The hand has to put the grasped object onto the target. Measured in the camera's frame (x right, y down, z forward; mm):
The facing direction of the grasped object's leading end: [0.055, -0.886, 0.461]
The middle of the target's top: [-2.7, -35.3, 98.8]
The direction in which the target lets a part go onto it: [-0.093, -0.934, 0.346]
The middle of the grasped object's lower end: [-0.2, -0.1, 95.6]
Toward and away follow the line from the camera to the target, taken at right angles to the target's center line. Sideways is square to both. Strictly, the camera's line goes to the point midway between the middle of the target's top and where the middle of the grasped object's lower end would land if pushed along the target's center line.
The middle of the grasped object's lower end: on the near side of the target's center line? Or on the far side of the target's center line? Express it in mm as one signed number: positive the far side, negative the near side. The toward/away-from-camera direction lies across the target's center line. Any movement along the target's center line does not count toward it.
9.2
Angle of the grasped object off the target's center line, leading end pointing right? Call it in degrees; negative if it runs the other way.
8
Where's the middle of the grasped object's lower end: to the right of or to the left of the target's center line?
Left
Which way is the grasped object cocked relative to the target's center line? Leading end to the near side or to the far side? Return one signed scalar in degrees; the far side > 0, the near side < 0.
8
